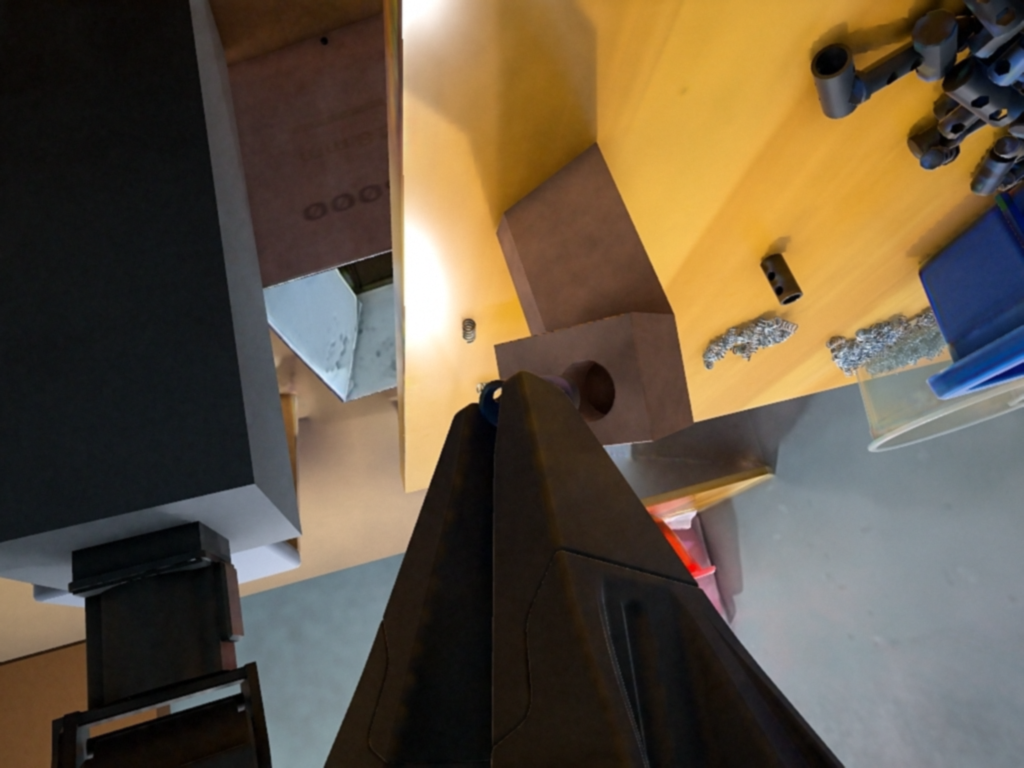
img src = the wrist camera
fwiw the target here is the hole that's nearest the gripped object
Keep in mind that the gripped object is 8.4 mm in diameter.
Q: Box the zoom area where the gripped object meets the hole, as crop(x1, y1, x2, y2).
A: crop(440, 280, 650, 490)
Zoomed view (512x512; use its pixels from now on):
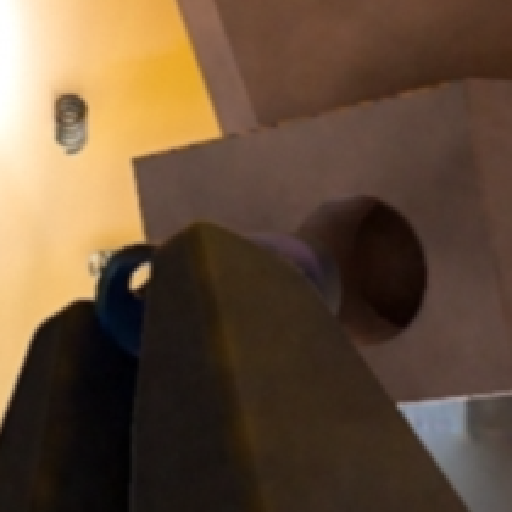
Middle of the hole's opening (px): (356, 271)
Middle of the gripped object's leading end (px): (297, 286)
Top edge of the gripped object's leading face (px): (287, 230)
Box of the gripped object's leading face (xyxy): [252, 230, 344, 341]
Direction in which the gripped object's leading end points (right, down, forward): [0.63, -0.06, 0.77]
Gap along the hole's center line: 4.9 mm
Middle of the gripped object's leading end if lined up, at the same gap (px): (326, 276)
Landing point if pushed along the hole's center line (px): (328, 280)
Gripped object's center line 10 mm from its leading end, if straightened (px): (226, 299)
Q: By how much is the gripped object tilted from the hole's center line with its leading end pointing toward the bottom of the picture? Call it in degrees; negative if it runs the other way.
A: 2
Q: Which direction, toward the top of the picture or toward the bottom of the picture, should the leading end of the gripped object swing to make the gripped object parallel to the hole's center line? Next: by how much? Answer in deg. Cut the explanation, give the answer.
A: Up, 2°
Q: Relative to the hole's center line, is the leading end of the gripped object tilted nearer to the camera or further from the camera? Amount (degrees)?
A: Nearer, 5°
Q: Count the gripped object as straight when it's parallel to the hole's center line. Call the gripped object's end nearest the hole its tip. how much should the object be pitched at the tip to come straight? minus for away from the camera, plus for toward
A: -5°
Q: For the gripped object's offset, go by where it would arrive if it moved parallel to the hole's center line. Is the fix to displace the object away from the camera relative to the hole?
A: No
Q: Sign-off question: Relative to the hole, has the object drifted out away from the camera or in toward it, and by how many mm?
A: Out away from the camera, 2.6 mm
